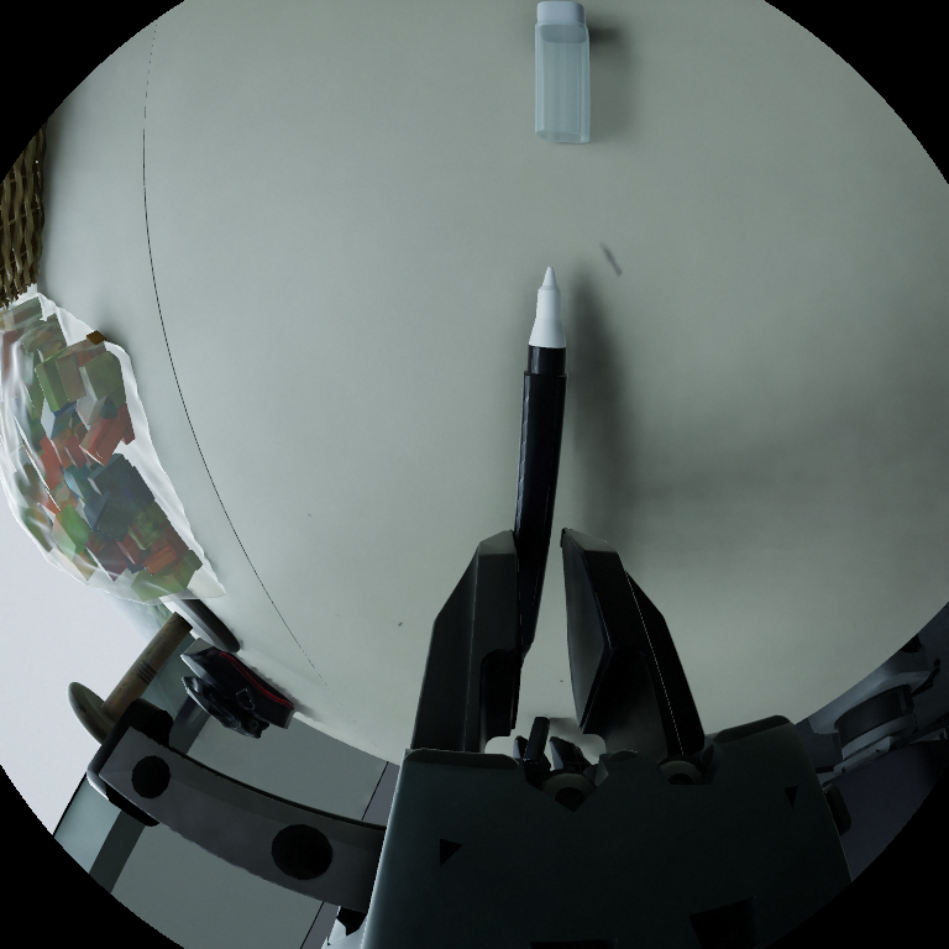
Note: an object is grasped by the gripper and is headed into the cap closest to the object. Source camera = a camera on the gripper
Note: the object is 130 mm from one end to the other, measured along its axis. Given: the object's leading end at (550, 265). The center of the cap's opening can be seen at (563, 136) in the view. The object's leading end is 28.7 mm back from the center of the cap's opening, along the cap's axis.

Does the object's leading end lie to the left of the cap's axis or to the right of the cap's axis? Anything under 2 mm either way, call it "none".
none

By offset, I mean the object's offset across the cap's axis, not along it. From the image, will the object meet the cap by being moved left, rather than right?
No

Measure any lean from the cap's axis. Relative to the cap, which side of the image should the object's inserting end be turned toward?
Right

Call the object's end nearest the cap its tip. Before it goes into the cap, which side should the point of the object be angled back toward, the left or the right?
It should be angled back toward the right.

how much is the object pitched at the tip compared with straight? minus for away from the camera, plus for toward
-11°

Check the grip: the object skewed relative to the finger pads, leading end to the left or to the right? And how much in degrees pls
Right, 1°
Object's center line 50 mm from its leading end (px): (538, 480)
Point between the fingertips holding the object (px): (530, 537)
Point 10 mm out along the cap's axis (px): (562, 181)
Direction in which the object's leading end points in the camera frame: [0.01, -0.90, -0.44]
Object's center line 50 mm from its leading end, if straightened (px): (534, 460)
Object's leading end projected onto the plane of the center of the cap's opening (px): (555, 136)
